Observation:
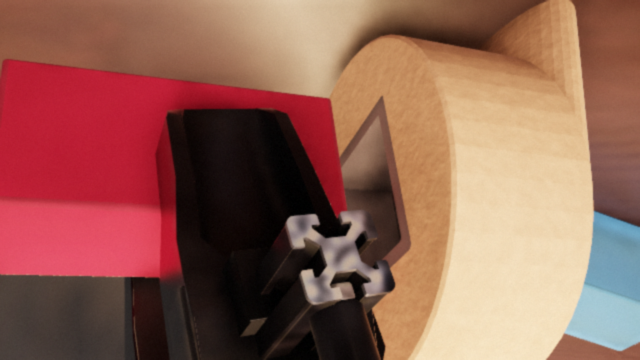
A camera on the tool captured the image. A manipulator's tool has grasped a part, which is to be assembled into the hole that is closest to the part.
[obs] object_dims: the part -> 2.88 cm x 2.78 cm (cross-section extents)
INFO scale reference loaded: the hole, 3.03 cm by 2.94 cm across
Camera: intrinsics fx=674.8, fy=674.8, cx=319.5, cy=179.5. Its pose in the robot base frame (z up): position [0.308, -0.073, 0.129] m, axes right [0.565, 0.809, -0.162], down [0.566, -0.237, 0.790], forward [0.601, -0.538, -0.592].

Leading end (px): (316, 192)
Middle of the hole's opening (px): (359, 209)
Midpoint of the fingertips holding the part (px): (189, 169)
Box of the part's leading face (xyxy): [287, 97, 353, 281]
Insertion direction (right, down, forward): [0.93, 0.09, 0.35]
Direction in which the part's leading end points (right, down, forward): [0.93, 0.07, 0.36]
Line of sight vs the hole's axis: 66°
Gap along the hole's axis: 11.5 mm
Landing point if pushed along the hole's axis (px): (366, 197)
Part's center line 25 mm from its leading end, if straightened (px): (196, 181)
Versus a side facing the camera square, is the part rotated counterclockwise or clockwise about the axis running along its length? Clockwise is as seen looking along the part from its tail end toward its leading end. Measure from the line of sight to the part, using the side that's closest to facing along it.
Counterclockwise
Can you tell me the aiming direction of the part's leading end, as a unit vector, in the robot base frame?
[0.78, 0.54, -0.31]
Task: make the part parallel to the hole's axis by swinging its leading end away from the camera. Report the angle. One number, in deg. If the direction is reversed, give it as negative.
-1
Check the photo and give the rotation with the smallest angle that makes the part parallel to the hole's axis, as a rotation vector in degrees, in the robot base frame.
[1, -1, 0]
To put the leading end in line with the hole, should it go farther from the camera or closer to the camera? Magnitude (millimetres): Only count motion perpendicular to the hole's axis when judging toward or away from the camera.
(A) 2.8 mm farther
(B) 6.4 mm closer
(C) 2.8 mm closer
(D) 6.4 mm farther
A
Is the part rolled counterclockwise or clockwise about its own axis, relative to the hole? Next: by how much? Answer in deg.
0°
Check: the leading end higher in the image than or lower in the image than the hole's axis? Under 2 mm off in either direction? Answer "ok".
Higher
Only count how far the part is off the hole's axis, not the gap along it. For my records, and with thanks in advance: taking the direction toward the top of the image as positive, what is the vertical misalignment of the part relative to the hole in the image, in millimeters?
+2.8 mm
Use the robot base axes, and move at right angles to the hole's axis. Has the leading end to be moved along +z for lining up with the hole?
Yes
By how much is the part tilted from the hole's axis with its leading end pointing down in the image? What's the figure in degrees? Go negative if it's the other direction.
-1
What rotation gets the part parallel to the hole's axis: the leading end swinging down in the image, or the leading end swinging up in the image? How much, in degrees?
1° down
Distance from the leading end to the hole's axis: 4.0 mm
